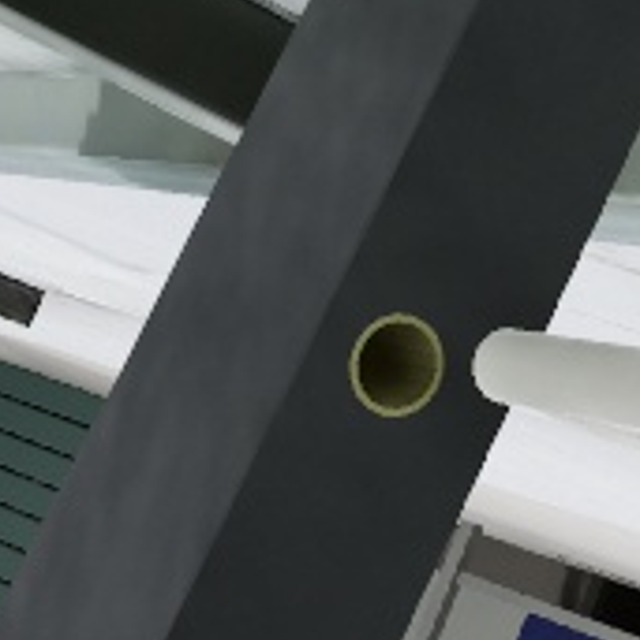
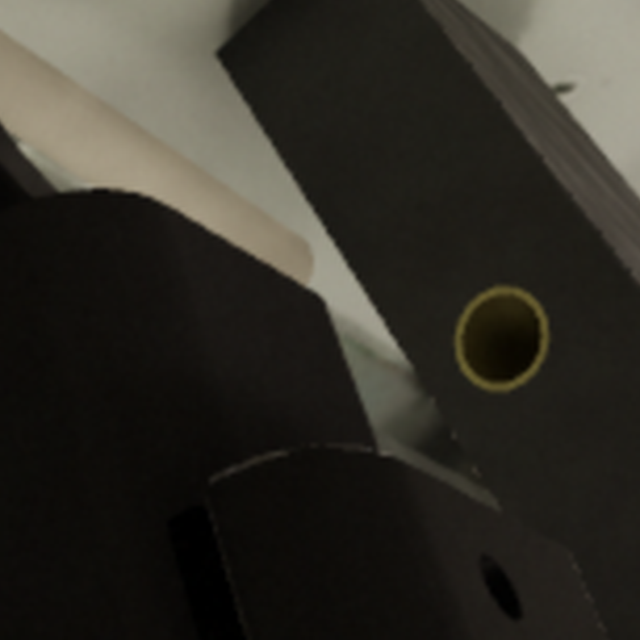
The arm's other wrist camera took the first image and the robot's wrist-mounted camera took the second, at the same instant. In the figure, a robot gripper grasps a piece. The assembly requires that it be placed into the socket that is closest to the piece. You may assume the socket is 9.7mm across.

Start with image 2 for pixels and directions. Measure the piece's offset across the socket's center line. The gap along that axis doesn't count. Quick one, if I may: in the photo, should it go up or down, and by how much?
Up, 6.2 mm
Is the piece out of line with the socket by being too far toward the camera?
No
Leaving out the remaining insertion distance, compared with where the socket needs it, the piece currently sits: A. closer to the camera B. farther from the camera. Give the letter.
B
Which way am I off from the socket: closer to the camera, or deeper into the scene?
Deeper into the scene.
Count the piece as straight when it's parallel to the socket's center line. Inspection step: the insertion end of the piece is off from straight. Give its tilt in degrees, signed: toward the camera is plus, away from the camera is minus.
2°
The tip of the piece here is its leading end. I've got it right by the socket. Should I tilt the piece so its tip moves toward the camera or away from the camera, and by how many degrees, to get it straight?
Tip away from the camera, 2°
